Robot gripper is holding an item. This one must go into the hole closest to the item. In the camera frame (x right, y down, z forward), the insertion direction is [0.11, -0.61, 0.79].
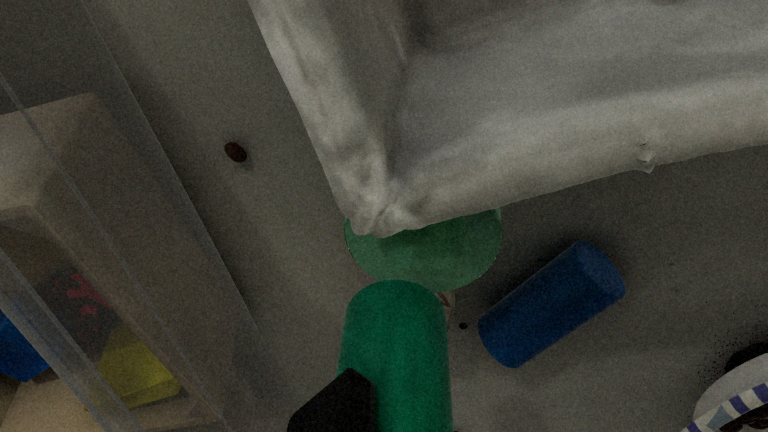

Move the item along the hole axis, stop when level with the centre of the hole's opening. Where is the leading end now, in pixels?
(405, 241)
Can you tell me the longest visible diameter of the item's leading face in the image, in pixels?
101 px
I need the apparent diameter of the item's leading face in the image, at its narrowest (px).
77 px
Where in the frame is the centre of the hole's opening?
(421, 237)
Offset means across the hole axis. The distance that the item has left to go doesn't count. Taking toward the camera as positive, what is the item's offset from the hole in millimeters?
-2 mm
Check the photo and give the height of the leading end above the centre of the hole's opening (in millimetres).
34 mm
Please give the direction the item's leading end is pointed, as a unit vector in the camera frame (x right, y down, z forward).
[0.04, -0.51, 0.86]
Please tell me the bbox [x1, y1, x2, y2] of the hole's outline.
[376, 200, 467, 271]
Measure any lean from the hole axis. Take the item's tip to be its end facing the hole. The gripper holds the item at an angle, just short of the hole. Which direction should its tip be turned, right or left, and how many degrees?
Right, 4 degrees
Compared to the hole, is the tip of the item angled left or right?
Left.
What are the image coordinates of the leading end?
(395, 319)
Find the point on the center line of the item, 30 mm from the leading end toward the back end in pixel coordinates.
(392, 400)
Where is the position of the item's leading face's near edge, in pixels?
(399, 278)
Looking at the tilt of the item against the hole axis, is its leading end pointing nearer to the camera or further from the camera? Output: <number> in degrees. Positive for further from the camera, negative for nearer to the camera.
7
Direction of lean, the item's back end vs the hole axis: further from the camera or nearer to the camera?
nearer
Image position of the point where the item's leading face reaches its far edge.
(391, 356)
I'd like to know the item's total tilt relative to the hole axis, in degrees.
8 degrees
